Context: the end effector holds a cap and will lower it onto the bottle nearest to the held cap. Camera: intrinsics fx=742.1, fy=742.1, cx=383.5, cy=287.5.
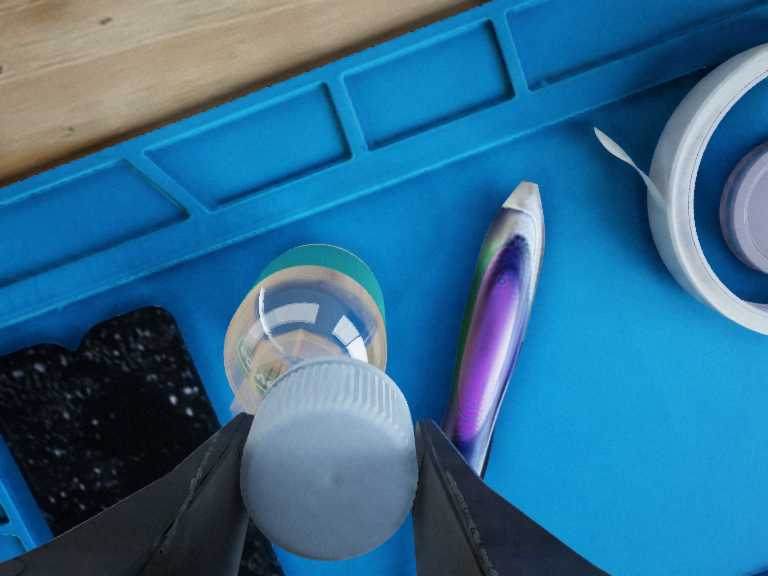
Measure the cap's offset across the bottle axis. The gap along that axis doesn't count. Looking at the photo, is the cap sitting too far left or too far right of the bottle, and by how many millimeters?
Too far right, 9.7 mm

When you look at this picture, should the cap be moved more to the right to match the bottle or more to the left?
left

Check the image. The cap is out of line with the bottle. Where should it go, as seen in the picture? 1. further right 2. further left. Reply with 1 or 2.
2

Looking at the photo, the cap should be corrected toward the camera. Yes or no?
No

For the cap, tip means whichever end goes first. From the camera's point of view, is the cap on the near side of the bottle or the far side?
The near side.
